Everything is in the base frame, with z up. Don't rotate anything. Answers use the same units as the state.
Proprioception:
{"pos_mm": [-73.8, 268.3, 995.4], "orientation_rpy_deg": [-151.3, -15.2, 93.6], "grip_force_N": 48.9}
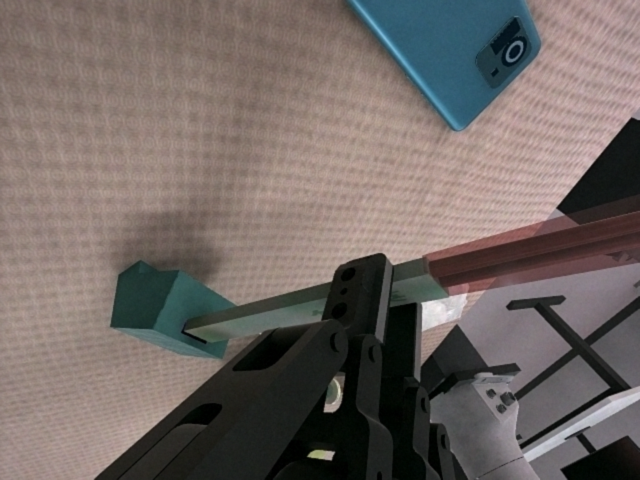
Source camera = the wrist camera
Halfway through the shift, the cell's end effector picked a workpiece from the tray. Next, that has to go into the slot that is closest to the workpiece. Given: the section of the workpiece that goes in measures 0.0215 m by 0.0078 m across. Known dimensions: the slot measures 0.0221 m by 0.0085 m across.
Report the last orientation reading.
[-151.3, -15.2, 93.6]
